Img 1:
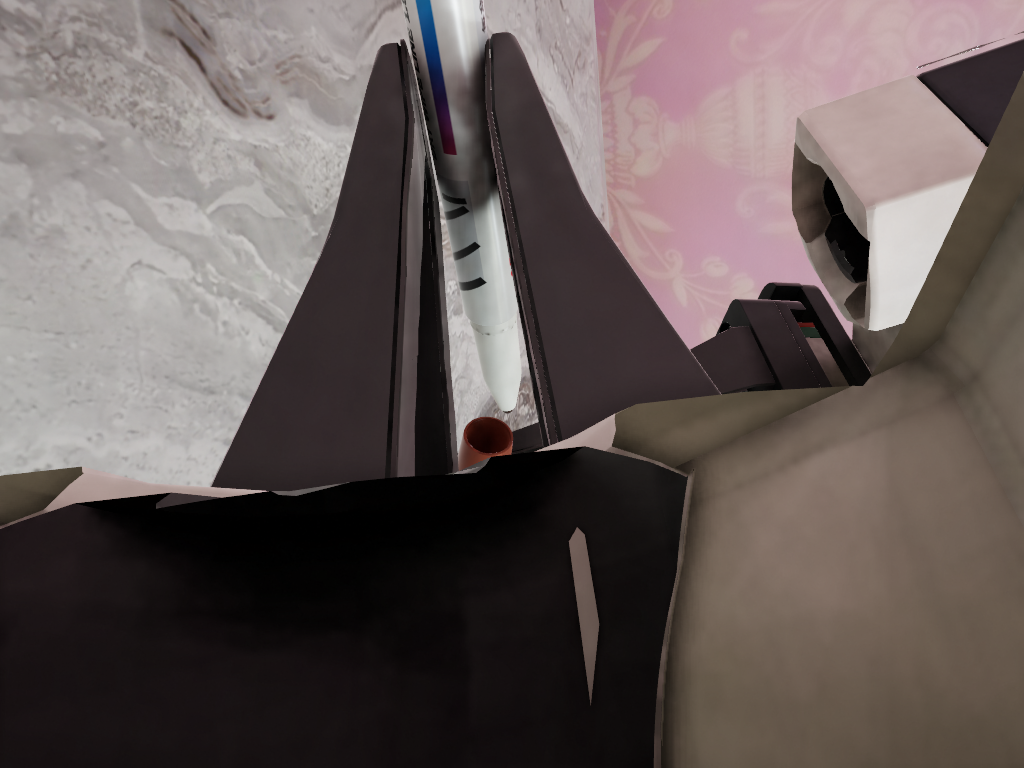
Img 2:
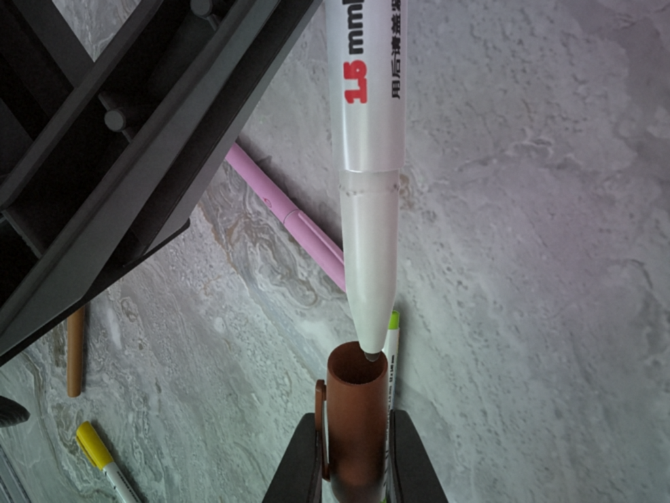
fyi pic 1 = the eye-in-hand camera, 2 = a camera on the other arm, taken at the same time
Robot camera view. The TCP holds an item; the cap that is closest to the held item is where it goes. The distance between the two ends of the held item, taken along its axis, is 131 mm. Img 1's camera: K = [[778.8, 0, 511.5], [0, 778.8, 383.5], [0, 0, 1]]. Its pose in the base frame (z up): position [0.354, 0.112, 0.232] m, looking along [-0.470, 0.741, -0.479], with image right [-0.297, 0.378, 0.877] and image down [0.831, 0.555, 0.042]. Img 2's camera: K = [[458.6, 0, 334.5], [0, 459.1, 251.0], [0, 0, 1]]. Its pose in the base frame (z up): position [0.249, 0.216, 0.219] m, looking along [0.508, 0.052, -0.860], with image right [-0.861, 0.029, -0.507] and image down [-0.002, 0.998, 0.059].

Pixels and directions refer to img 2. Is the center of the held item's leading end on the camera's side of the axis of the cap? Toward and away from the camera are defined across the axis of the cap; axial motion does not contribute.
yes
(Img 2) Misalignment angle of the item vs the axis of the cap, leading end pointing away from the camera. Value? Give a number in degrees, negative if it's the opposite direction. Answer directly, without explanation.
-14
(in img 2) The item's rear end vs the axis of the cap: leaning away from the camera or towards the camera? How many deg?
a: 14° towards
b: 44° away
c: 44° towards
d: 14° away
d
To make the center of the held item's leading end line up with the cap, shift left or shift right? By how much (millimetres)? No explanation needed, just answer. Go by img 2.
left, 2.5 mm
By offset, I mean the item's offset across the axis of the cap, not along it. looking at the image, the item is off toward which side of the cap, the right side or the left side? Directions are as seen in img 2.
the right side
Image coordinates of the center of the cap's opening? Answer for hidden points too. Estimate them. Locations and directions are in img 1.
(488, 435)
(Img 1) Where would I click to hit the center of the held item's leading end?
(508, 411)
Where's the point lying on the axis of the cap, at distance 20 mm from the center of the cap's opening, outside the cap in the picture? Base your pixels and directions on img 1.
(501, 371)
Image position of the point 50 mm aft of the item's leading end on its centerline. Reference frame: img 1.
(478, 226)
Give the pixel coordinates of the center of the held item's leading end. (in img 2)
(372, 360)
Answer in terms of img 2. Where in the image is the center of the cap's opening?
(357, 362)
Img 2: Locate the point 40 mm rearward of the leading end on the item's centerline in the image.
(367, 102)
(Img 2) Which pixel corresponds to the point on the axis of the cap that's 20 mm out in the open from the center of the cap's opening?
(358, 271)
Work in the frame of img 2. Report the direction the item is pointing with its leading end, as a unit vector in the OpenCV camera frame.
[0.05, 0.94, 0.34]
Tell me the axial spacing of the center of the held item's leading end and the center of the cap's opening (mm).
4.9 mm
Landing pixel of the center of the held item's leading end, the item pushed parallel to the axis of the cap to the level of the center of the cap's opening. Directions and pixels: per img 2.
(371, 380)
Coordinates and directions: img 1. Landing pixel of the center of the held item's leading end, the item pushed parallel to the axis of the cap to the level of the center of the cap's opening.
(505, 426)
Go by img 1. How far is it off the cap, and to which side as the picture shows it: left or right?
3.1 mm to the right
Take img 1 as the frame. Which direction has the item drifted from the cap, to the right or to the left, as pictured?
It has drifted to the right.
